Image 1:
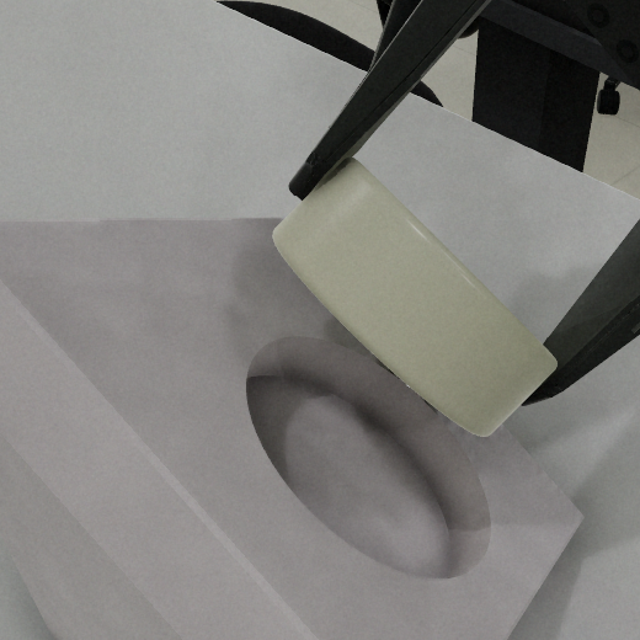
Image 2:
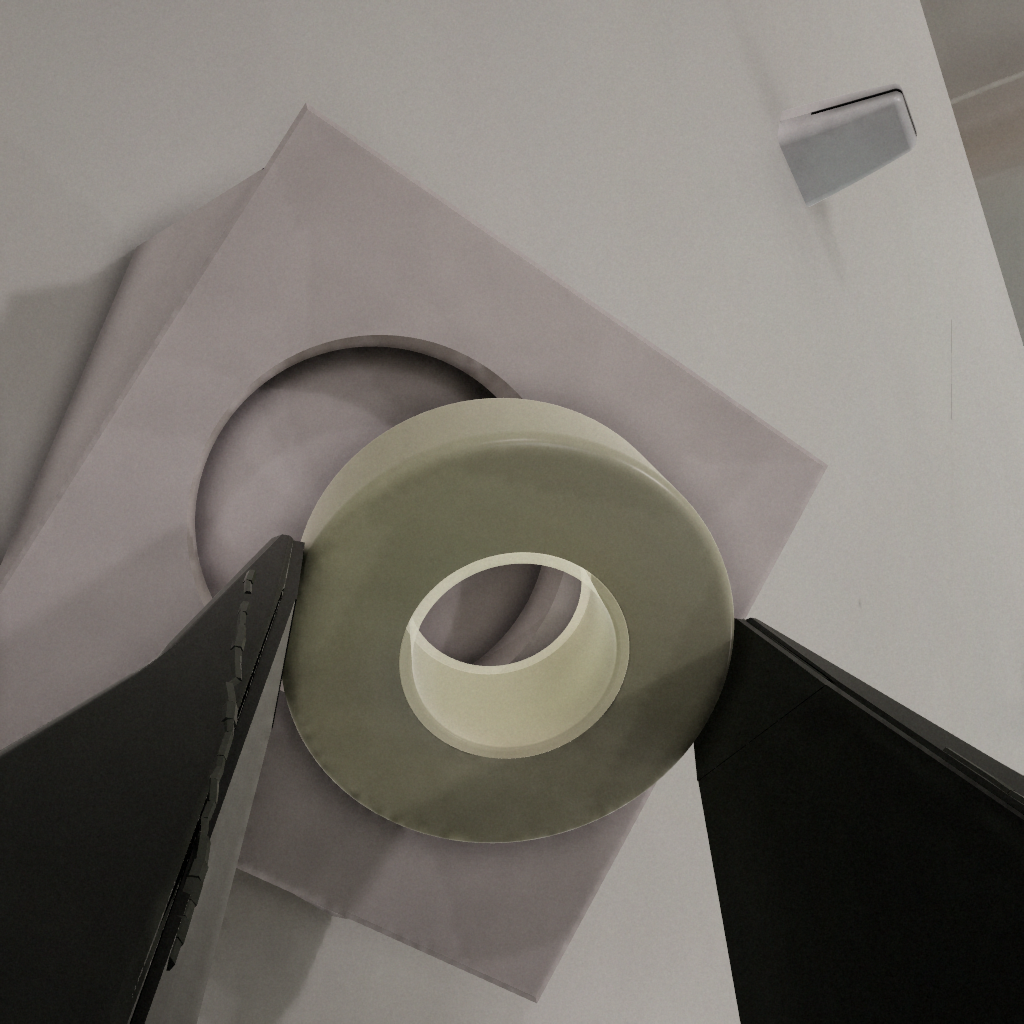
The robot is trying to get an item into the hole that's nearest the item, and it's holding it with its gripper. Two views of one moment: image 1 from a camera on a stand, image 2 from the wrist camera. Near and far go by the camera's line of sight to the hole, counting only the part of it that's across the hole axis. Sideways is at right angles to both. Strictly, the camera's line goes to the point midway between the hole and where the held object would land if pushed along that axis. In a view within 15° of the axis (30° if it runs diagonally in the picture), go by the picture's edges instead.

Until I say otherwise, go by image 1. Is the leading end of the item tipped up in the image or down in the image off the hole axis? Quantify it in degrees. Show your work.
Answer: Leading end at (382,339)
10 mm back along its center line: (425,296)
If it were straight, that would be at (422,298)
The difference has a component of 0.8 px up in the image
At about 6.26 px/mm, that's 0.8 / 6.26 = 0.1 mm
Its back end leans asin(0.1 / 10) = 1° that way, so its leading end points down in the image
=> 1° down

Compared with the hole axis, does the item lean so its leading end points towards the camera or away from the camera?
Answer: Towards

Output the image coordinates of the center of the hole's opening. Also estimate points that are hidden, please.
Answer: (380,450)

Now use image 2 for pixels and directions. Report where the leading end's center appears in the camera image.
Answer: (495,587)

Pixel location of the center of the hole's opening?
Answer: (388,527)

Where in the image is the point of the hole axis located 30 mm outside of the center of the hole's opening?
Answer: (423,544)

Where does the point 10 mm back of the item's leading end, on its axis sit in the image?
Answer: (506,625)

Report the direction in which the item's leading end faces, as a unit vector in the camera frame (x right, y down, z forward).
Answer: [-0.14, -0.34, 0.93]

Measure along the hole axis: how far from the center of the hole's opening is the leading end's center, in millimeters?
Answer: 14.0 mm

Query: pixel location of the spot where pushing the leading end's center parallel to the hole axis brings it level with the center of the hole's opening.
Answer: (471,574)

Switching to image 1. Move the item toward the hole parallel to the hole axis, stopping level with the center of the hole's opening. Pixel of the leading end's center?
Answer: (329,392)

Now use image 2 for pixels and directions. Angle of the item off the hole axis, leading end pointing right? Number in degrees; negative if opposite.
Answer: +6

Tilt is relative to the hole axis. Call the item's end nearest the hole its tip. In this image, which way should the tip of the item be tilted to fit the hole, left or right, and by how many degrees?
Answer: Left, 6 degrees

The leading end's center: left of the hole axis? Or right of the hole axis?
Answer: Right

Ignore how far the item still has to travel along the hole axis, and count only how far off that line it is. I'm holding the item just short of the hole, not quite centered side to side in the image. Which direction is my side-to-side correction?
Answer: Leftward.
